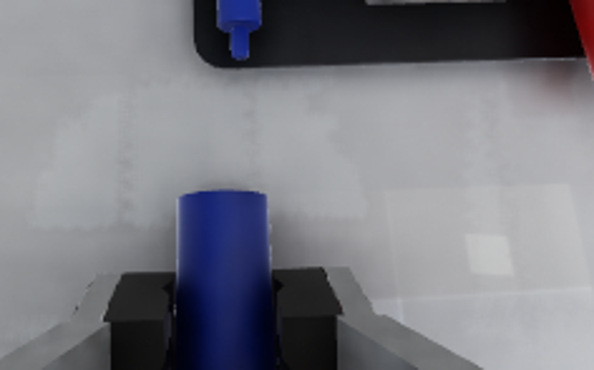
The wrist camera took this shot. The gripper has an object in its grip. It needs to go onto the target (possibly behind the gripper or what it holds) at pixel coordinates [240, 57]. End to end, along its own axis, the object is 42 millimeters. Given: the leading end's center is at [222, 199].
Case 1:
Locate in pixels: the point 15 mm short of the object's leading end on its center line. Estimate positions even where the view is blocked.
[224, 280]
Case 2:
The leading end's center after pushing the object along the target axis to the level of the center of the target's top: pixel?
[218, 47]
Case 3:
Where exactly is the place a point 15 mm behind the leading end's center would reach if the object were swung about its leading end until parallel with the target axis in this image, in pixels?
[224, 278]
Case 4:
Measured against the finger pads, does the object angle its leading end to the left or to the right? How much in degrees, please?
0°
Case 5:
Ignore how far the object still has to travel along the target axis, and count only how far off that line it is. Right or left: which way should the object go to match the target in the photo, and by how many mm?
Right, 5.0 mm
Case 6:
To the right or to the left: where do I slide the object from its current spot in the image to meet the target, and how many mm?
To the right, 5.0 mm
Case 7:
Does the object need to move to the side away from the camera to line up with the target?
Yes
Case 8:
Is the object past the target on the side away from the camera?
No
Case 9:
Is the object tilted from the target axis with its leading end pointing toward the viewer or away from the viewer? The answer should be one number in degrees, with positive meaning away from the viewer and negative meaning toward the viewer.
13
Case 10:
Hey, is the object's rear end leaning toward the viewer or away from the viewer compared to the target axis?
toward
